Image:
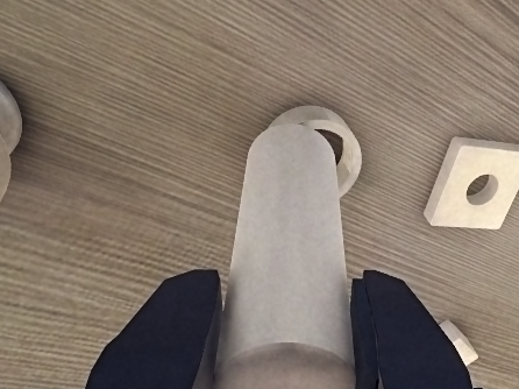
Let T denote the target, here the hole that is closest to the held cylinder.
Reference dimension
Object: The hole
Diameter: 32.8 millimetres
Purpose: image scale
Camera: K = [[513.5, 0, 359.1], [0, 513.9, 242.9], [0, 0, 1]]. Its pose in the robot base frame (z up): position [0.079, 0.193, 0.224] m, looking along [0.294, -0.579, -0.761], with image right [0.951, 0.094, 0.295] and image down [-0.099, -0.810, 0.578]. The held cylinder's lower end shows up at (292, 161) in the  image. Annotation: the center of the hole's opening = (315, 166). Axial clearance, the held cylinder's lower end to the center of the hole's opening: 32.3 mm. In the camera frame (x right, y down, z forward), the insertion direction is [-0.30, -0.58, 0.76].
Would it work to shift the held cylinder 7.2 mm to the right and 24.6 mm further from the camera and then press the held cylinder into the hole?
Not yet. Tilt the held cylinder's tail end 13° to the right, pivoting on its leading end. Then make that move, and push it straight in.

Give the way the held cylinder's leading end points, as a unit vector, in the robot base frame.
[0.21, 0.07, -0.98]

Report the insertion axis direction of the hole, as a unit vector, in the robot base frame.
[0.00, 0.00, -1.00]

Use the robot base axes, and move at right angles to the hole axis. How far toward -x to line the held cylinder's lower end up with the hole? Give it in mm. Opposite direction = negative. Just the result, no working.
-16.6

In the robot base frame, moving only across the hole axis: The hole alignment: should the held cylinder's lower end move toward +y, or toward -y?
-y
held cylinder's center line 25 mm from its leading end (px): (290, 204)
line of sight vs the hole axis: 31°
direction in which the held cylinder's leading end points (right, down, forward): [-0.08, -0.64, 0.76]
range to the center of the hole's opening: 21.8 cm
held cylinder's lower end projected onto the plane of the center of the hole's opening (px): (275, 123)
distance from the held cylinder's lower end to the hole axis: 25.6 mm
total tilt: 13°
